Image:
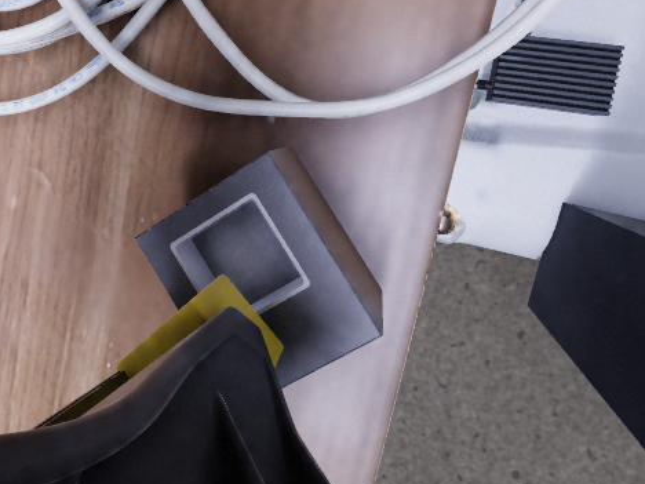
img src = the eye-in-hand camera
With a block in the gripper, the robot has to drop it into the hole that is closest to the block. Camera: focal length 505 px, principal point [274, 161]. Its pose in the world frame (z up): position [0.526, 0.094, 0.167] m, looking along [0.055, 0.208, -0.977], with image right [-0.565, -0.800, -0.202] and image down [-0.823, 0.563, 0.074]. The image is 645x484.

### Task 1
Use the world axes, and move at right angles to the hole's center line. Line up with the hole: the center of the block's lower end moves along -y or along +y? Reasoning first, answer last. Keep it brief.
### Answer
Move right ≈ 3.4 mm, along [-0.58, -0.82, 0.00]
Move down in the image ≈ -18.5 mm, along [-0.82, 0.58, 0.00]
y: 3.4 × -0.82 + -18.5 × 0.58 = -13.5 mm
Final answer: -y

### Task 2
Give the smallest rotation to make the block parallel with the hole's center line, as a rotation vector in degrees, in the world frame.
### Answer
[-1, -2, 0]

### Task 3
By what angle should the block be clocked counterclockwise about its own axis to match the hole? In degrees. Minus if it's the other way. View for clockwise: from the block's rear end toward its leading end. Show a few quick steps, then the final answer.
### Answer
Across its leading end, its midline runs from [191, 300] to [251, 374]
Matched to the hole, that would run from [197, 296] to [245, 378]
So it's rolled about 9° counterclockwise
Final answer: -9

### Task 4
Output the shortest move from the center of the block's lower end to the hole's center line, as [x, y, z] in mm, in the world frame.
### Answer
[13.1, -13.5, 0.0]

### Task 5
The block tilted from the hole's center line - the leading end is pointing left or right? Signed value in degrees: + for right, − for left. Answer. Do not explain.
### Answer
0

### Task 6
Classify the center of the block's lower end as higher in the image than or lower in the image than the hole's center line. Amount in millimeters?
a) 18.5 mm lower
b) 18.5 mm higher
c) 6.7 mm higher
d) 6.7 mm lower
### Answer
a

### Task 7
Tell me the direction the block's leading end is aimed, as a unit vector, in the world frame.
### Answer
[-0.03, 0.01, -1.00]

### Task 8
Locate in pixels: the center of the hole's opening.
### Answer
[238, 264]

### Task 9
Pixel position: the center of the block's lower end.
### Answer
[221, 336]

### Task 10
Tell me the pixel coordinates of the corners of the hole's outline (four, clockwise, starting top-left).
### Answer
[173, 246], [252, 197], [305, 283], [224, 329]

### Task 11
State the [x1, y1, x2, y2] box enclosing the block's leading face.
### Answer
[159, 271, 286, 401]

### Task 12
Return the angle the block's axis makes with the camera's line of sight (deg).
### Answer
28°

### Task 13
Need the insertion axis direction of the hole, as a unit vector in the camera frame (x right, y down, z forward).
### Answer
[0.20, -0.07, 0.98]

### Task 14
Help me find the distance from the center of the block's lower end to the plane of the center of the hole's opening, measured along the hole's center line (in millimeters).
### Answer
5.0 mm

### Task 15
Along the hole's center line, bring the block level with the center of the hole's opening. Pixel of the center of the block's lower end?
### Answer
[226, 329]
